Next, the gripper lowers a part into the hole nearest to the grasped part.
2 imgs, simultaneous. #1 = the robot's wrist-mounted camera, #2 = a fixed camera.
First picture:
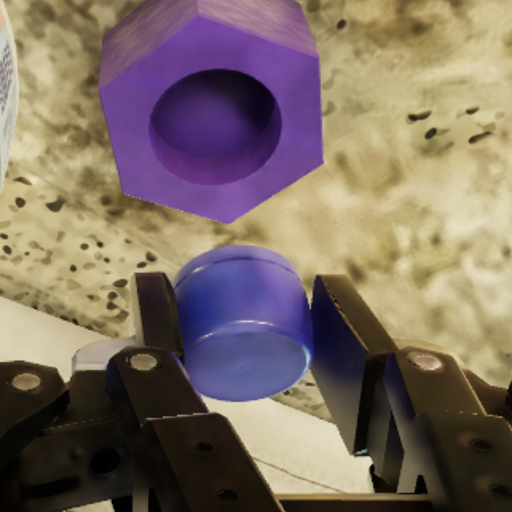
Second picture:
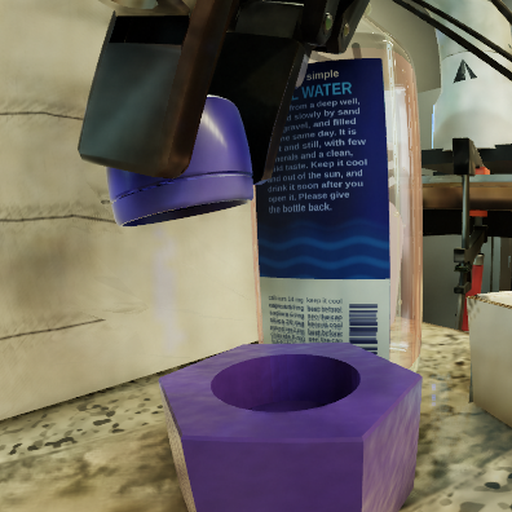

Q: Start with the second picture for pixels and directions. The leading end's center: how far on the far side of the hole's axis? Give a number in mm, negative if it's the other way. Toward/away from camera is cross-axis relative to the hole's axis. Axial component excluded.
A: 5.3

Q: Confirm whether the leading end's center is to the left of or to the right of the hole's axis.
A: left

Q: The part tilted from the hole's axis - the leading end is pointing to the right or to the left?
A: right

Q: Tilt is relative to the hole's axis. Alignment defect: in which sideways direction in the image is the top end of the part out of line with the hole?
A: Left

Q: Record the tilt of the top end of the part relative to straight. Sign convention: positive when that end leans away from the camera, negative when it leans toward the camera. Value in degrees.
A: 2°

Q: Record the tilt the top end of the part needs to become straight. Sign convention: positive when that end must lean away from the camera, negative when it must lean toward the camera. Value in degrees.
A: -2°
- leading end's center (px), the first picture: (234, 288)
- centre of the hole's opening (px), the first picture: (215, 130)
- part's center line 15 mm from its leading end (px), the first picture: (241, 342)
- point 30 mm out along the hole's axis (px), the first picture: (225, 202)
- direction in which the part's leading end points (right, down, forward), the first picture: [-0.04, -0.74, 0.68]
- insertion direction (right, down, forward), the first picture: [-0.02, -0.65, 0.76]
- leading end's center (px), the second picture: (185, 213)
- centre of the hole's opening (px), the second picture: (285, 378)
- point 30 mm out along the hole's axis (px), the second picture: (277, 238)
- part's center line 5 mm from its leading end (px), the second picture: (181, 190)
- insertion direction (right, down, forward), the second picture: [0.03, 0.98, 0.22]
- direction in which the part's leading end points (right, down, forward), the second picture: [0.16, 0.97, 0.21]
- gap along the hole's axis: 36.4 mm
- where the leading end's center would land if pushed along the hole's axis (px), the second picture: (200, 377)
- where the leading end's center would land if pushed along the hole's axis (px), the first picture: (221, 195)
